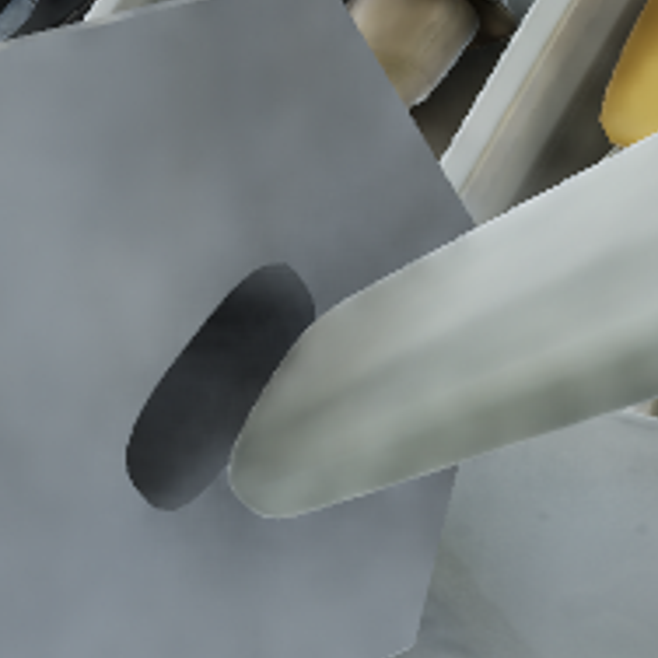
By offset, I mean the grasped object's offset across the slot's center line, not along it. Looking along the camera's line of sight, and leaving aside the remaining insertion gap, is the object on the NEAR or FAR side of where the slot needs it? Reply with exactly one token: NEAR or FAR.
NEAR

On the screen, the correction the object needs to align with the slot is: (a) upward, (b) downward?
(a) upward

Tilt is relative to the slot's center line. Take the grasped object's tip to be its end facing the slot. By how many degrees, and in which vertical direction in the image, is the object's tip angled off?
21° down

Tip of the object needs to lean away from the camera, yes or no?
No

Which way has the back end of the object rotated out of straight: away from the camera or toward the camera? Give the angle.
Toward the camera, 11°
